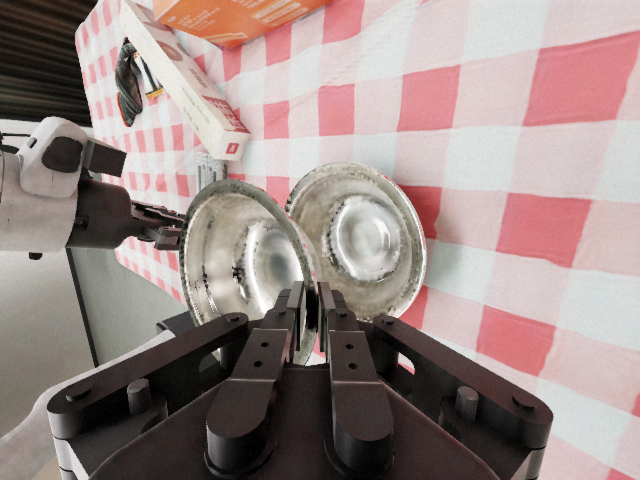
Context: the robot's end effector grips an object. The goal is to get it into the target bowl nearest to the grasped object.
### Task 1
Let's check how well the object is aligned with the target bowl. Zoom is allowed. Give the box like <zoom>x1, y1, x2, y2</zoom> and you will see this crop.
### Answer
<zoom>140, 80, 450, 390</zoom>
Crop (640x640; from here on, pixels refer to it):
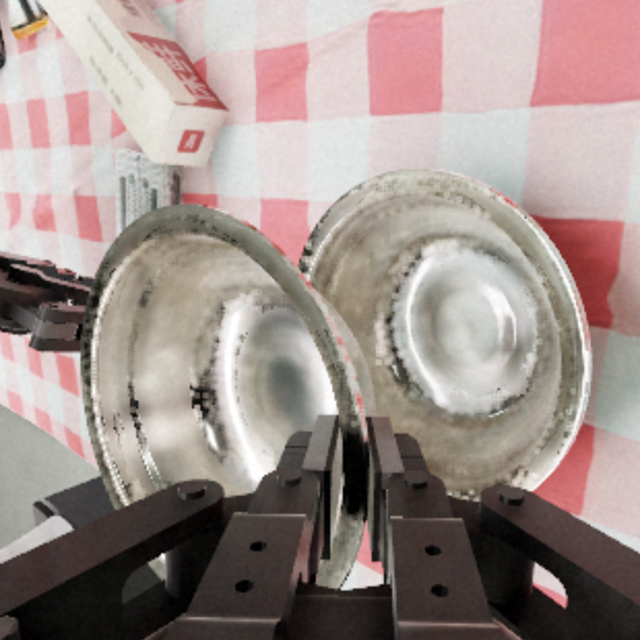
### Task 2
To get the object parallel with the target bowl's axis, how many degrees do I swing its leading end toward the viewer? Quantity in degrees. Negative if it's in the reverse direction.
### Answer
5.1
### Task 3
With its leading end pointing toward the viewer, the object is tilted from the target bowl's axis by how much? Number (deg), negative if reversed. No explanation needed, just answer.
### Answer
-5.1
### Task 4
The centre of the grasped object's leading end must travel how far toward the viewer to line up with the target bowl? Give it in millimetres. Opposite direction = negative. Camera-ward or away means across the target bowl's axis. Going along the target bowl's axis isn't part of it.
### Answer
33
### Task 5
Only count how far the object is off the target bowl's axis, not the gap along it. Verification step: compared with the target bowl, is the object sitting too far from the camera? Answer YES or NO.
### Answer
YES
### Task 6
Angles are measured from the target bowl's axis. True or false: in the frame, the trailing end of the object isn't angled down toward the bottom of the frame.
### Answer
True
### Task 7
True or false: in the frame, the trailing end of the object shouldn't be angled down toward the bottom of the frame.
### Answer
False
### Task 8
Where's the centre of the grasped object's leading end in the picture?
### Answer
(290, 390)
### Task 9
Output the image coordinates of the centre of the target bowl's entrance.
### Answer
(411, 347)
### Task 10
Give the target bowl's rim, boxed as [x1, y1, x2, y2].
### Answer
[303, 187, 564, 495]
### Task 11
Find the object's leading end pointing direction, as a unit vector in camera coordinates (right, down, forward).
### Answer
[0.58, -0.14, 0.80]
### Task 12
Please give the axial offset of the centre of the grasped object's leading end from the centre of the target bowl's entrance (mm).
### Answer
36
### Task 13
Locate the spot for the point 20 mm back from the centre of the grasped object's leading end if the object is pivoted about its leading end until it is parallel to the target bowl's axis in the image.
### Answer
(248, 406)
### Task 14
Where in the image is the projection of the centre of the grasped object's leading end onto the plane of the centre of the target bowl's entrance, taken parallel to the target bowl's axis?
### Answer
(354, 367)
